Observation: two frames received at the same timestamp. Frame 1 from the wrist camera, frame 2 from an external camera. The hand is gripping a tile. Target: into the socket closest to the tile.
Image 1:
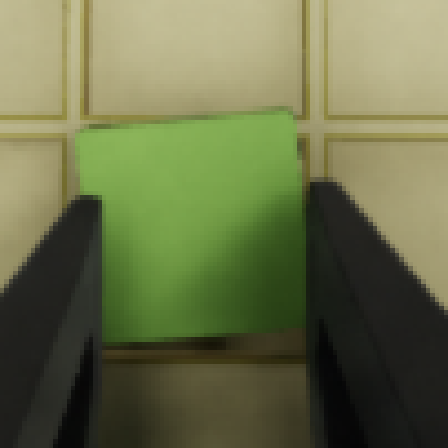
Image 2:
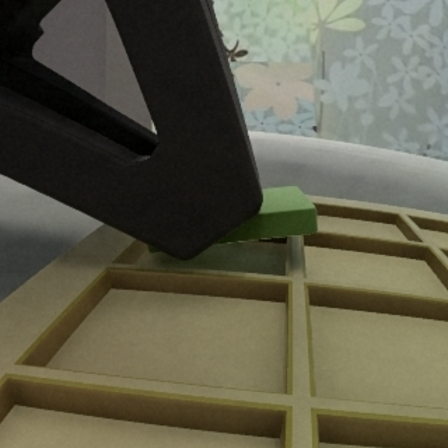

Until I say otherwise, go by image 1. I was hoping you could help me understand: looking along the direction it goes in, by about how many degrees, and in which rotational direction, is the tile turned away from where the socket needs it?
5.5° counterclockwise
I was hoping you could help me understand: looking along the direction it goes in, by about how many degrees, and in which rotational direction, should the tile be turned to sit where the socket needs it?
5.5° clockwise
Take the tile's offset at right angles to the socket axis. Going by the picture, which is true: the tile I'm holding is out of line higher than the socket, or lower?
higher
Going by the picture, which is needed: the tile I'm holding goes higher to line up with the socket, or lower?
lower
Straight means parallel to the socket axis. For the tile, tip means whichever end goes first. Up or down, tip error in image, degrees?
Up 10.4°
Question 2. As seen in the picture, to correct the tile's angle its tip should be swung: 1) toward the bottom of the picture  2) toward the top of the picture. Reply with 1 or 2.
1
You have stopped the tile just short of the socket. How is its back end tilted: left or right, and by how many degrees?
Left, 1.6°
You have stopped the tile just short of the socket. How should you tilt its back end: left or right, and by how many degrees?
Right, 1.6°
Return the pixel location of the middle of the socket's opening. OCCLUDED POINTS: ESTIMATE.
[194, 247]
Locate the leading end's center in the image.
[196, 220]
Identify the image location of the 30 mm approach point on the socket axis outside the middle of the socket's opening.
[180, 282]
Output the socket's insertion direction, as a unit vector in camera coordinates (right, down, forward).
[0.03, 0.10, 1.00]
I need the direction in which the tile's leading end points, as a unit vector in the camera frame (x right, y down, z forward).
[0.05, -0.09, 0.99]
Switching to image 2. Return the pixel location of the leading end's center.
[233, 225]
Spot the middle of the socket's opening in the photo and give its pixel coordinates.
[213, 242]
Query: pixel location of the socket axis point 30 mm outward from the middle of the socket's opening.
[220, 65]
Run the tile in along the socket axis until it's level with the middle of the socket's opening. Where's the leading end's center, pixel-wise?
[232, 244]
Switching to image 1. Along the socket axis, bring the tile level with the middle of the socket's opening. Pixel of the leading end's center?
[197, 218]
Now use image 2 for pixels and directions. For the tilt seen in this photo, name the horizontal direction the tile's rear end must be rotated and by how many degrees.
Right, 10.2°
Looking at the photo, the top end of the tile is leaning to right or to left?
left
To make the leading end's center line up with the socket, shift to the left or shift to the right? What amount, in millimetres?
3.3 mm left
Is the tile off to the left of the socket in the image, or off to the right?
It's off to the right.
